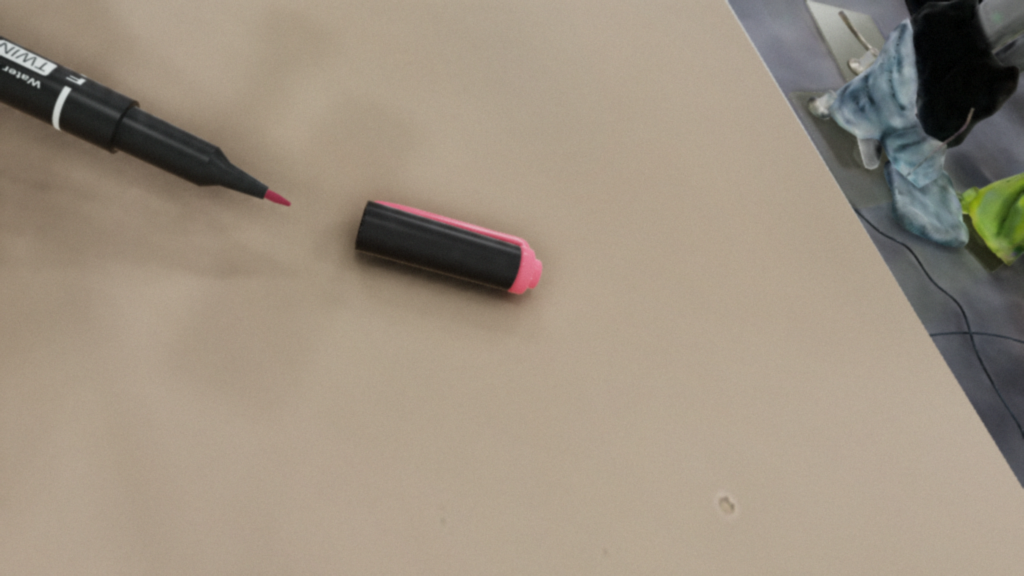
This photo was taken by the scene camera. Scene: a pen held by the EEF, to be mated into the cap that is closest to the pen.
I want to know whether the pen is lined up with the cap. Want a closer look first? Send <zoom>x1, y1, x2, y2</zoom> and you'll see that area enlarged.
<zoom>110, 90, 440, 420</zoom>
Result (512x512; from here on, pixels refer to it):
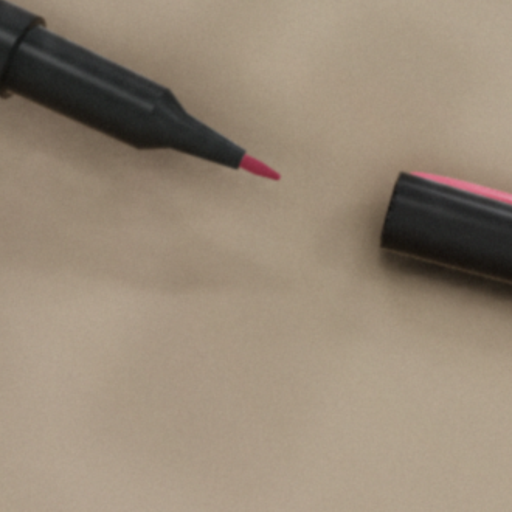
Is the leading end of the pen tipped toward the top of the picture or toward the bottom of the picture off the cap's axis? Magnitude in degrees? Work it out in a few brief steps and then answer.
Leading end at (280, 178)
30 mm back along its center line: (33, 63)
If it were straight, that would be at (19, 104)
The difference has a component of 43.3 px toward the top of the picture
At about 8.61 px/mm, that's 43.3 / 8.61 = 5.0 mm
Its back end leans asin(5.0 / 30) = 10° that way, so its leading end points toward the bottom of the picture
=> down, 10 deg
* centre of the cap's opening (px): (389, 209)
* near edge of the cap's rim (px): (390, 209)
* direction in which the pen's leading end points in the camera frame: [0.87, 0.41, 0.28]
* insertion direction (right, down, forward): [0.93, 0.26, 0.27]
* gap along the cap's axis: 13.8 mm
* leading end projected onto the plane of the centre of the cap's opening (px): (390, 209)
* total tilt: 10 deg
